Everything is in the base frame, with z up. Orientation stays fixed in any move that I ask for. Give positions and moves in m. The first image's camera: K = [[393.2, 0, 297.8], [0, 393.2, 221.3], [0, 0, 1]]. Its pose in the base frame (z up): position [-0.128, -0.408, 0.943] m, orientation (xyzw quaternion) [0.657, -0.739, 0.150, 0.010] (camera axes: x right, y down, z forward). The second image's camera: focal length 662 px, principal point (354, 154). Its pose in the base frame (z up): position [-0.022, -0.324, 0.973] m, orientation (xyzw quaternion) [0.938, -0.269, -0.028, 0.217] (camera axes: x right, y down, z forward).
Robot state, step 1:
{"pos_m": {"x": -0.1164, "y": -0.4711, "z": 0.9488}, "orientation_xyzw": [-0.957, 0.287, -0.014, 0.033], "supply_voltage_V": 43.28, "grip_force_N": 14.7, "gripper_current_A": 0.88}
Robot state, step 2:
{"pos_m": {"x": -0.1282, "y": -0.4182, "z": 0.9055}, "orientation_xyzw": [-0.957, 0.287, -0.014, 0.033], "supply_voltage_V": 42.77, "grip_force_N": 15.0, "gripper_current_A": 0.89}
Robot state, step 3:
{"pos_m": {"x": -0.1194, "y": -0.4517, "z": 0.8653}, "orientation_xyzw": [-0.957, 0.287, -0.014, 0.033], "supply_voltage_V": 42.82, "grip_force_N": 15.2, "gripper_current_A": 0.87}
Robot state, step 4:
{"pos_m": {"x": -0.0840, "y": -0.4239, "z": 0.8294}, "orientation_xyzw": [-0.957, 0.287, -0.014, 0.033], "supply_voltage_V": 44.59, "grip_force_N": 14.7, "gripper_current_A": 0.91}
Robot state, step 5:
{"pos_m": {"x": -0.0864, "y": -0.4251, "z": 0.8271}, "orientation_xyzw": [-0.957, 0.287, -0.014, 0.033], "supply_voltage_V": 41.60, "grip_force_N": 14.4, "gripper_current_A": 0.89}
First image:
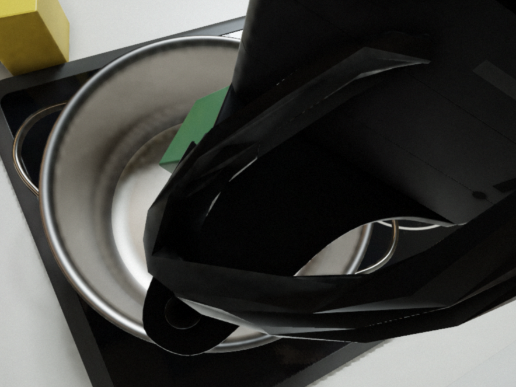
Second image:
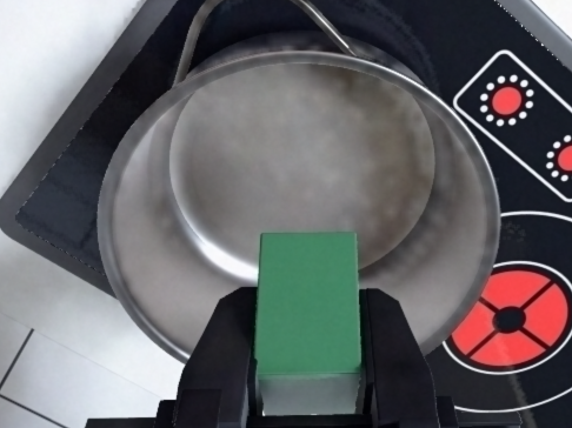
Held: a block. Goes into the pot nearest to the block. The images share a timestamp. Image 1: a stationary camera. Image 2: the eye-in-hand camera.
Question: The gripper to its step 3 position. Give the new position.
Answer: {"x": -0.1194, "y": -0.4517, "z": 0.8653}

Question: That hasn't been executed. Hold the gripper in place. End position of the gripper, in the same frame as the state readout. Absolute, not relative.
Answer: {"x": -0.0864, "y": -0.4251, "z": 0.8271}
